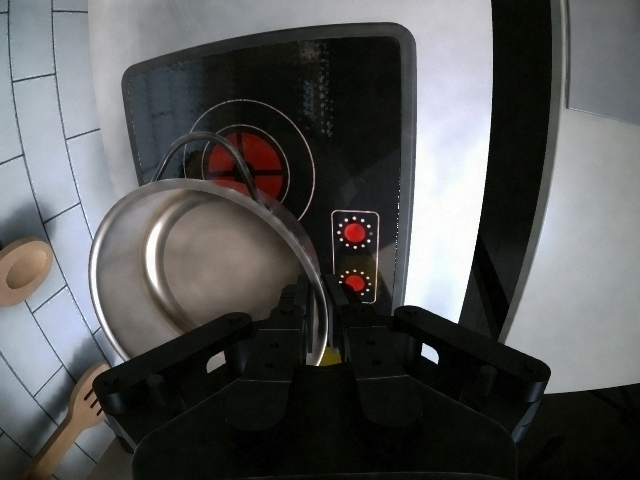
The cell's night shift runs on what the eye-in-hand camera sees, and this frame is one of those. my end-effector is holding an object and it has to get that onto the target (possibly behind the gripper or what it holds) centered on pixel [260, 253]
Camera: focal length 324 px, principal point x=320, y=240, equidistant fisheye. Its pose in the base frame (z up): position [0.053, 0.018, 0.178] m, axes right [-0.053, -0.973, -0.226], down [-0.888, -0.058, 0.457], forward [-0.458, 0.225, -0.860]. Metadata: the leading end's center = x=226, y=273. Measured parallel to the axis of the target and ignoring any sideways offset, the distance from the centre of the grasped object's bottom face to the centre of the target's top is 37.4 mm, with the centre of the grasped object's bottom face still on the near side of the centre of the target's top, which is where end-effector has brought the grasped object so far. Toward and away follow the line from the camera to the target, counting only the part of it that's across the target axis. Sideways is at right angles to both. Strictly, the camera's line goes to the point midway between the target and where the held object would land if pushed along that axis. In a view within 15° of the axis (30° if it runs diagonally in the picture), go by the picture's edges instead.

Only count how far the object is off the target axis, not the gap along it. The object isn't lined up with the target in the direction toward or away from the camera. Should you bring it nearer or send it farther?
Farther

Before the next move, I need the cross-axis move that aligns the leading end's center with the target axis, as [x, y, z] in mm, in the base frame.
[-7.2, -5.1, 0.0]

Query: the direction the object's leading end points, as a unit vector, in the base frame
[-0.19, 0.18, -0.96]

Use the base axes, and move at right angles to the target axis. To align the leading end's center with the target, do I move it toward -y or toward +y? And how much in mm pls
-y, 5 mm

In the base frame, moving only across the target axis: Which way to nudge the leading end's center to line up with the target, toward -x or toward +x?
-x

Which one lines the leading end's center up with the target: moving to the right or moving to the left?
Right

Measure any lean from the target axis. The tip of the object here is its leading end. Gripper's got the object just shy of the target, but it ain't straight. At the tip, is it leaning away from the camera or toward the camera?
Away

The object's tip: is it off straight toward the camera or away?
Away, by 15°.
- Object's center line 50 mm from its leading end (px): x=193, y=314
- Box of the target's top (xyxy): [125, 35, 400, 390]
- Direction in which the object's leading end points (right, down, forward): [0.05, -0.28, 0.96]
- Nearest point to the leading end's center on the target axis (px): x=236, y=284
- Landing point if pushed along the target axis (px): x=251, y=243
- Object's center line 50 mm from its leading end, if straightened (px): x=181, y=329
